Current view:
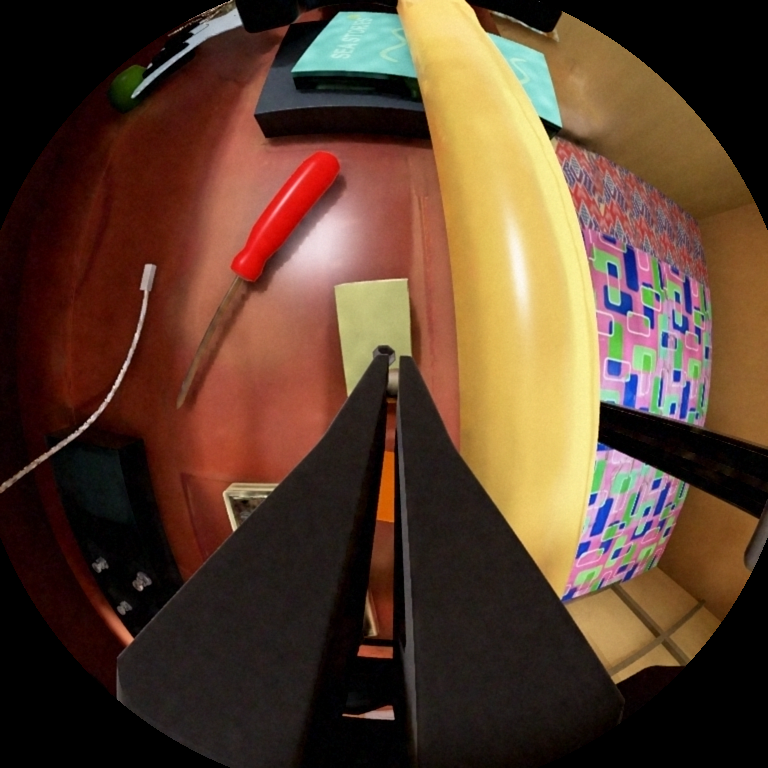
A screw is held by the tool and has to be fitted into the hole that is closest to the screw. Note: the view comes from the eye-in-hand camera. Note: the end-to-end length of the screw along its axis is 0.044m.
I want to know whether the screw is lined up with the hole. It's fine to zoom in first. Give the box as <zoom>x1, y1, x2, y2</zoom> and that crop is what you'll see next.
<zoom>320, 320, 460, 460</zoom>
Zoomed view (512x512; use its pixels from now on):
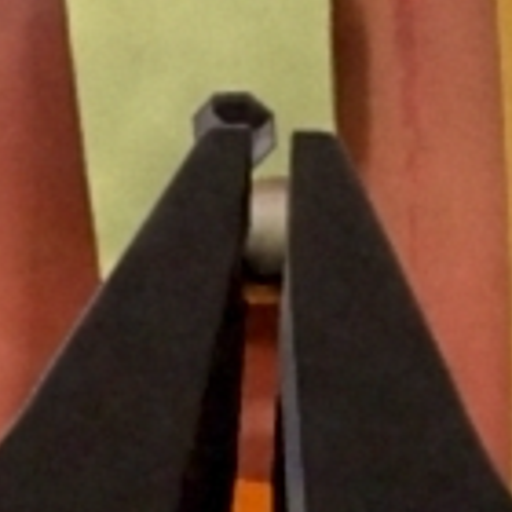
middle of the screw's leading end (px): (273,213)
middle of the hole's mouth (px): (234,131)
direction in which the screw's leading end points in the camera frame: [0.05, -0.11, 0.99]
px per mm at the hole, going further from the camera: 7.5
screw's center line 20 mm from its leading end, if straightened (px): (259,305)
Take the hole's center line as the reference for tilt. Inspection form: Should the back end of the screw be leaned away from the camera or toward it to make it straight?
The back end should be leaned 17° away from the camera.
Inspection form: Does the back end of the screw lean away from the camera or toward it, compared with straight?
The back end leans 17° toward the camera.
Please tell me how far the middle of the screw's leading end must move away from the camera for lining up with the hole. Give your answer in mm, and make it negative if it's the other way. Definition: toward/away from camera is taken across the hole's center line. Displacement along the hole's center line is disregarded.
2
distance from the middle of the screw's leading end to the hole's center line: 7 mm
